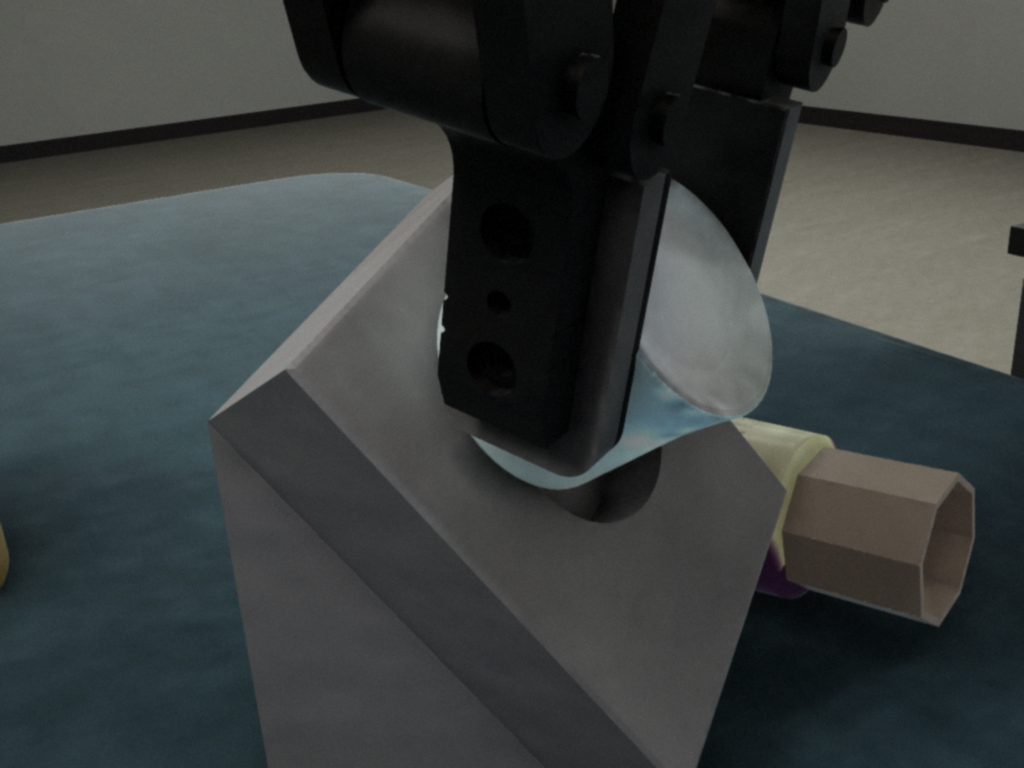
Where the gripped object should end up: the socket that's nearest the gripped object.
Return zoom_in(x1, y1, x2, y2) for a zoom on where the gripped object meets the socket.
zoom_in(290, 110, 800, 620)
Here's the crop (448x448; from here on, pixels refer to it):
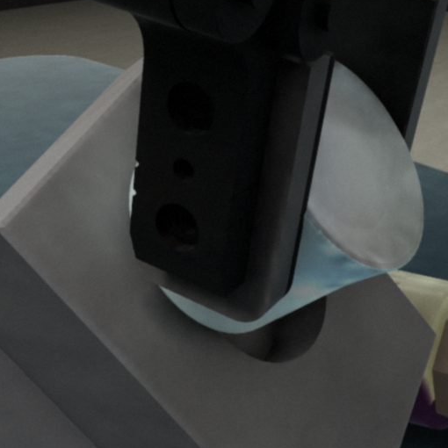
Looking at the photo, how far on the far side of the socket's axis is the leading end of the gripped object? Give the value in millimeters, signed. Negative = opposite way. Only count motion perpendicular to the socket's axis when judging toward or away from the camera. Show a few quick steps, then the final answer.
Leading end at (210, 233), socket at (255, 259)
Gap along the axis ≈ 0.3 mm
Pushed straight in, it lands at (209, 233)
Its miss has a component of 30.6 px nearer to the camera
Scale that way ≈ 3.83 px/mm
Offset = 30.6 / 3.83 = 8.0 mm
Final answer: -8.0
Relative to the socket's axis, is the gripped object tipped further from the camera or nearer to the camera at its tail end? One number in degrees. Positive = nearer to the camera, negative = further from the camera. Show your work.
Leading end at (210, 233)
20 mm back along its center line: (300, 184)
If it were straight, that would be at (301, 186)
The difference has a component of 0.7 px further from the camera
At about 3.81 px/mm, that's 0.7 / 3.81 = 0.2 mm
Its tail end leans asin(0.2 / 20) = 1° that way, so its leading end points nearer to the camera
Final answer: -1
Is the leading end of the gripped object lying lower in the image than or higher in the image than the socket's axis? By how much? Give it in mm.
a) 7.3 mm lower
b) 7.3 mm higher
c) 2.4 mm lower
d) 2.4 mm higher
b
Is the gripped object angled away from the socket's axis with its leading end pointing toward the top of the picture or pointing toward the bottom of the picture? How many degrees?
1 deg down
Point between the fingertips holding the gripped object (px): (281, 201)
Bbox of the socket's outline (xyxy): [175, 162, 325, 362]
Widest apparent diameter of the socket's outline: 212 px
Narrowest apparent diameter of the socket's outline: 133 px
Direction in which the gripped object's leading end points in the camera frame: [-0.67, 0.36, 0.66]
